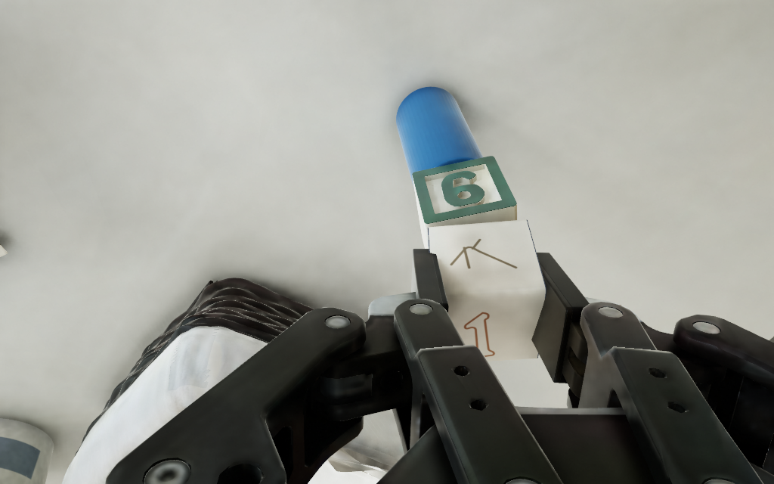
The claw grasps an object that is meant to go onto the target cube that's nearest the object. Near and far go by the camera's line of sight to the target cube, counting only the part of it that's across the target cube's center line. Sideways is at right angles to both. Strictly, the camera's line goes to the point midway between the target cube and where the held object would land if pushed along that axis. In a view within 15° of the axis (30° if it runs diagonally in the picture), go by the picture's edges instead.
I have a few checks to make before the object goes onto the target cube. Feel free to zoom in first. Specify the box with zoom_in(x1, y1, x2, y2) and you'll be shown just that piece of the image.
zoom_in(360, 170, 600, 410)
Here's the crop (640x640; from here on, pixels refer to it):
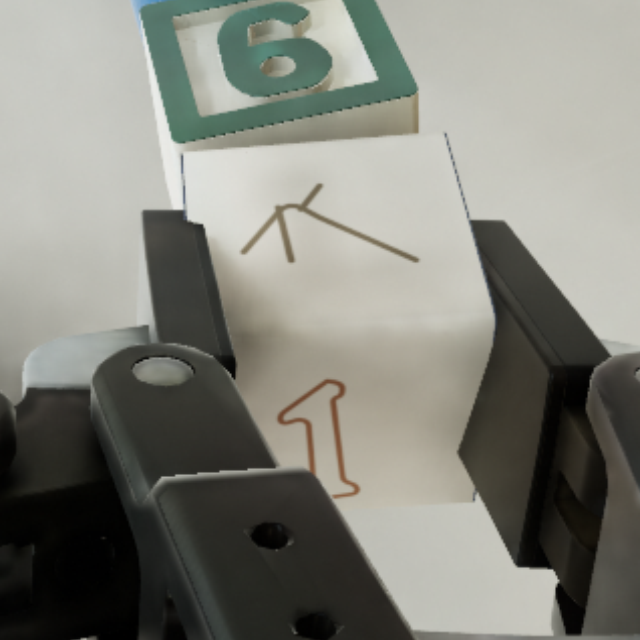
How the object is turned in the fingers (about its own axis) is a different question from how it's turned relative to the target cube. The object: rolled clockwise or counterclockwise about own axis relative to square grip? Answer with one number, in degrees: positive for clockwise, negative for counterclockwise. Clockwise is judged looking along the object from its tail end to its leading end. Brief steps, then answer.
Across its leading end, its midline runs from (185, 243) to (437, 224)
Square in the fingers, that would run from (186, 231) to (435, 236)
So it's rolled about 7° counterclockwise
So: -7
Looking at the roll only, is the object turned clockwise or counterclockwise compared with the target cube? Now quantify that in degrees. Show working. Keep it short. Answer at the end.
Across its leading end, its midline runs from (185, 243) to (437, 224)
Matched to the target cube, that would run from (186, 249) to (437, 218)
So it's rolled about 4° clockwise
So: Clockwise, 4°
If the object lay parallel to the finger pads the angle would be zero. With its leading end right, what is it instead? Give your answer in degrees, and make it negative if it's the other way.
0
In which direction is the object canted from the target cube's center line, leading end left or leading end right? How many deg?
Right, 6°
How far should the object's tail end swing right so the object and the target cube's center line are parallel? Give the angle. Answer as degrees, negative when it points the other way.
+6
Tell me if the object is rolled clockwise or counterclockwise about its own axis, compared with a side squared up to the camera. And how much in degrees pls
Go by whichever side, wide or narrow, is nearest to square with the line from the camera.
Clockwise, 8°
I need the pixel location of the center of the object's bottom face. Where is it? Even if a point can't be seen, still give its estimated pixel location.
(310, 234)
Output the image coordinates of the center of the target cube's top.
(305, 213)
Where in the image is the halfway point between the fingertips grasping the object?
(311, 297)
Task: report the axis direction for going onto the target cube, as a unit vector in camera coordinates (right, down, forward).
[-0.11, -0.65, 0.76]
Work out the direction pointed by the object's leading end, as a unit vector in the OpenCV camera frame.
[0.00, -0.65, 0.76]
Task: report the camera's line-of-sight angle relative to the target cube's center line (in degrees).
44°
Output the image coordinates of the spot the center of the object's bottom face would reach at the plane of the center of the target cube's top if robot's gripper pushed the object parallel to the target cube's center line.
(303, 214)
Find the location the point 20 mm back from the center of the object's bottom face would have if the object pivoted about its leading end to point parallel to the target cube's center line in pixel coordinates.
(353, 354)
